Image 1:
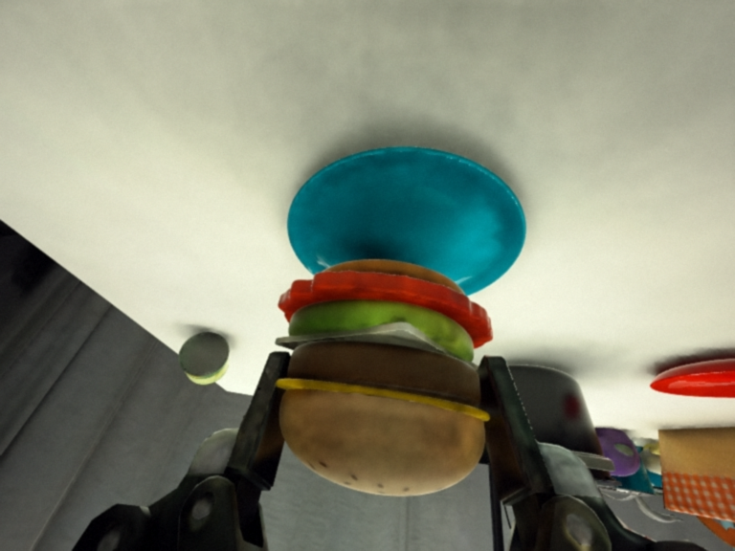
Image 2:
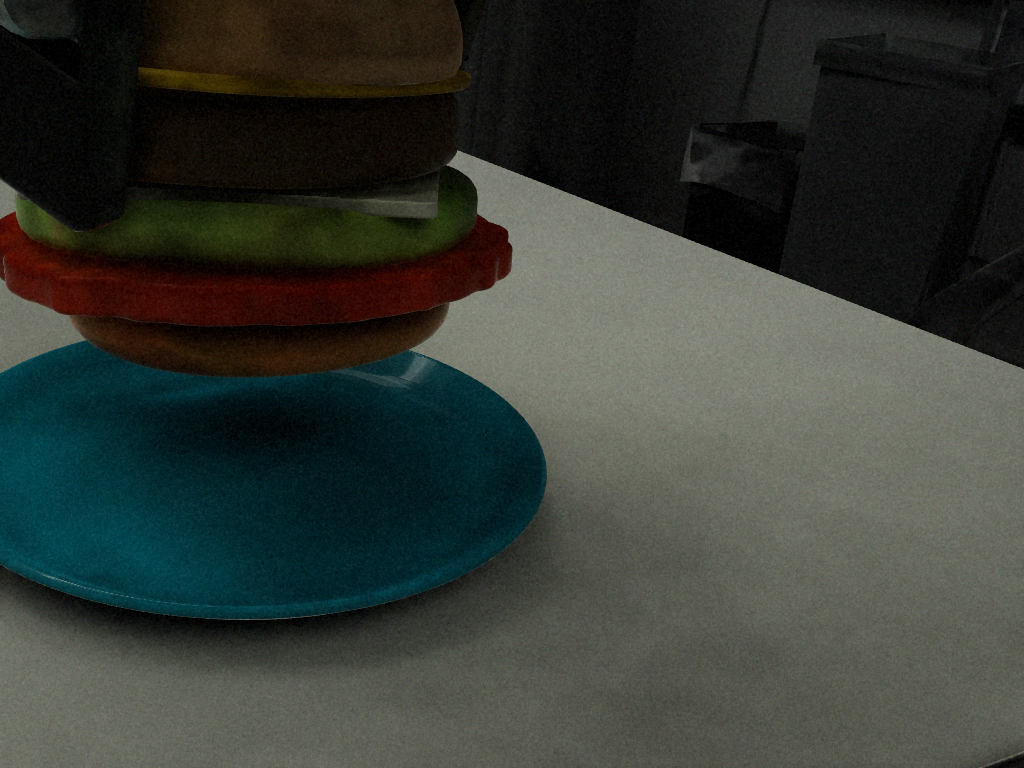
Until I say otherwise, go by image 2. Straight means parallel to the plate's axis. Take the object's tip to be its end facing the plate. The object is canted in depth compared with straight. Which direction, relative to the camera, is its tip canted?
Toward the camera
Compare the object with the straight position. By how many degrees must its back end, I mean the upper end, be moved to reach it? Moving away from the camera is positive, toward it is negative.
-4°
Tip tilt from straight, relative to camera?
4° toward the camera.
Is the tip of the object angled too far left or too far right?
Too far right
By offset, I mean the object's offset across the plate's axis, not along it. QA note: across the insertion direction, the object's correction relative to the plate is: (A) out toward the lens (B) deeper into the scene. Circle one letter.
A
